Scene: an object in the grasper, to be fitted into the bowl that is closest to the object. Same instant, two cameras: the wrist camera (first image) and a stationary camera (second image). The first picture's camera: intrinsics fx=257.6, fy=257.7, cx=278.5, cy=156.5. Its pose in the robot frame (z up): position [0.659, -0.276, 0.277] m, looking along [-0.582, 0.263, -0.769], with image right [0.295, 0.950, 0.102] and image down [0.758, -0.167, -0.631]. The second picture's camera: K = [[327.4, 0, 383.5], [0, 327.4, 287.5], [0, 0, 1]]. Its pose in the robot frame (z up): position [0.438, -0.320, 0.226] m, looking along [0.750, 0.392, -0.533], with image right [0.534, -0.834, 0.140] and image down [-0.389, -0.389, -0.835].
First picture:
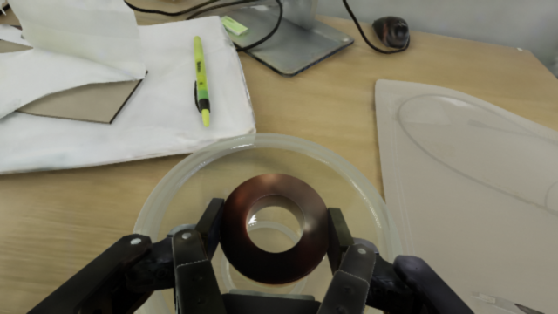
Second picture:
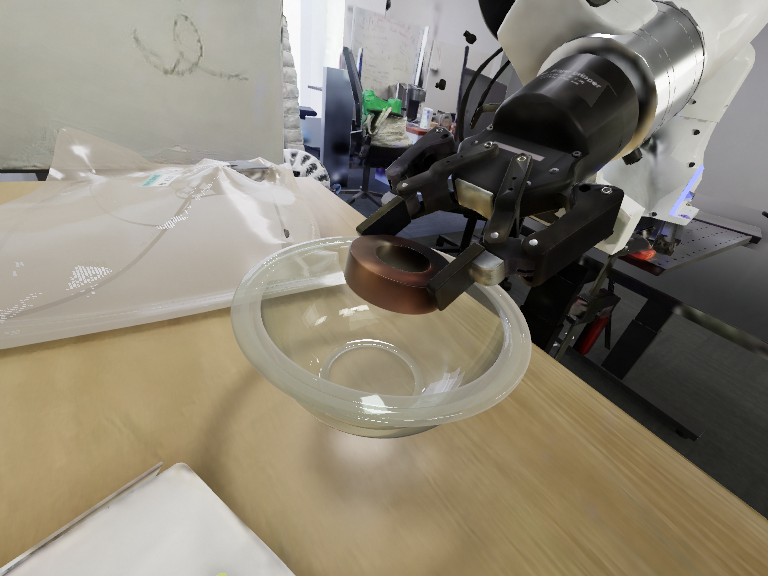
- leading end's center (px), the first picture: (274, 231)
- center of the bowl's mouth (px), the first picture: (272, 226)
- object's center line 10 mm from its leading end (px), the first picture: (274, 226)
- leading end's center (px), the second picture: (394, 283)
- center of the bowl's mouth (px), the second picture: (386, 294)
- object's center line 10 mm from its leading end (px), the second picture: (399, 269)
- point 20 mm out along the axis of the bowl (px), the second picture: (391, 266)
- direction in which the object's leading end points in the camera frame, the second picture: [-0.24, 0.83, 0.49]
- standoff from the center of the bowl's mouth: 5.9 mm
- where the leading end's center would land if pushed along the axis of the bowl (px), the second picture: (393, 291)
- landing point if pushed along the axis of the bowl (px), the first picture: (273, 235)
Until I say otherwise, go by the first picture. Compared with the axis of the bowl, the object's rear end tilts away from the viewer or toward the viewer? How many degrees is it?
6° toward
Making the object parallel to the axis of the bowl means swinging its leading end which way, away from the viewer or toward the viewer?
toward
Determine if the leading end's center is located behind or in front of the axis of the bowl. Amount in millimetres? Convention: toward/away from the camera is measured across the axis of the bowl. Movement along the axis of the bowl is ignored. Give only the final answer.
6.2 mm in front
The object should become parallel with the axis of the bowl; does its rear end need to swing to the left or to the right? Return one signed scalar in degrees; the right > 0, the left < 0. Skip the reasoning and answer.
+1
